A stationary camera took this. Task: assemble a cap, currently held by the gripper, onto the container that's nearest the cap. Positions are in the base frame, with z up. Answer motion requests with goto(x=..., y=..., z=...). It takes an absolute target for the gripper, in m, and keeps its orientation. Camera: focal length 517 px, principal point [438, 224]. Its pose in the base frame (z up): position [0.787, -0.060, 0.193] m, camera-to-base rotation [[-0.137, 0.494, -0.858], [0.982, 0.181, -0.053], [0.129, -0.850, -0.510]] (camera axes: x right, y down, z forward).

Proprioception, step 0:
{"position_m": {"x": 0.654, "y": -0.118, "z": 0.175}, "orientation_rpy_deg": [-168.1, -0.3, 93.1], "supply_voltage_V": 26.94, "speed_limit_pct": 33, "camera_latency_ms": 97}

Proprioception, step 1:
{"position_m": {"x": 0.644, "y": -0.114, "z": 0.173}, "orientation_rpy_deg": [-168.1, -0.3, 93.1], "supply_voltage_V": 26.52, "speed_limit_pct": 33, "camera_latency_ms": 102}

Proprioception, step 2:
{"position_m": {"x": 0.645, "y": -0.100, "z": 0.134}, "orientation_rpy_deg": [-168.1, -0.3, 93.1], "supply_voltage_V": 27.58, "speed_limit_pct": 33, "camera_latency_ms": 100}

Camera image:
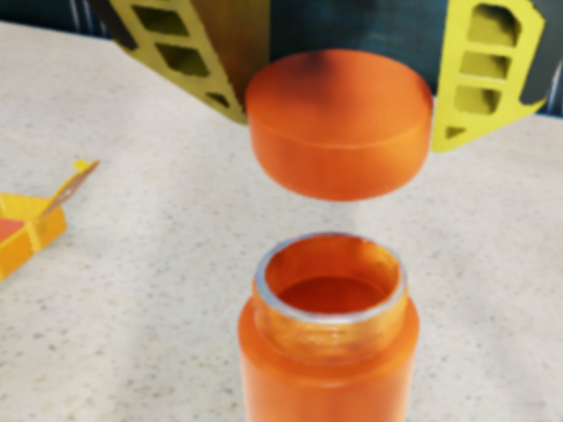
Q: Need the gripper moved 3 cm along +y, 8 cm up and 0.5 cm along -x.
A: goto(x=0.640, y=-0.070, z=0.214)
